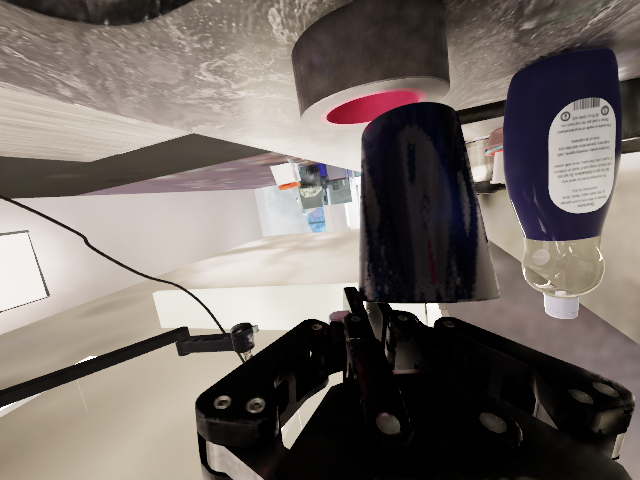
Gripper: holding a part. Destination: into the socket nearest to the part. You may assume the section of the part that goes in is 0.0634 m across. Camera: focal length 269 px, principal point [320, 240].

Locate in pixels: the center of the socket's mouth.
[371, 110]

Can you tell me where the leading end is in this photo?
[407, 130]

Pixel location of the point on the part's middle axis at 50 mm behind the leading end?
[414, 204]

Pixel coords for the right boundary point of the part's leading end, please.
[457, 120]

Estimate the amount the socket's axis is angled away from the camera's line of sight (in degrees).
75°

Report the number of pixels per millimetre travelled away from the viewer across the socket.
0.4

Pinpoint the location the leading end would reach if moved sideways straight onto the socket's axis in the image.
[374, 141]

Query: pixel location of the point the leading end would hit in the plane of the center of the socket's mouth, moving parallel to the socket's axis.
[404, 94]

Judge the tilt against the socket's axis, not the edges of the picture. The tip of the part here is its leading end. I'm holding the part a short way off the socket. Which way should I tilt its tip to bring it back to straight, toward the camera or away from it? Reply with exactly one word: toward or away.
toward

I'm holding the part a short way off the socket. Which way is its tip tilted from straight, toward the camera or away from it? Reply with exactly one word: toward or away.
away

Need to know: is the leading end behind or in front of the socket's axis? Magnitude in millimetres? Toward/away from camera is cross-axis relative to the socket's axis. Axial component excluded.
Hard to tell from this view: probably between 22.0 mm in front and 11.0 mm in front. A closer look or another angle would help.

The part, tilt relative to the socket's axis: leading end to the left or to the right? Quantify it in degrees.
right, 1°

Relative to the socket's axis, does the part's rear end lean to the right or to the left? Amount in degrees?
left, 1°

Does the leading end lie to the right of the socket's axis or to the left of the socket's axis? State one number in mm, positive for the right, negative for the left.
22.2
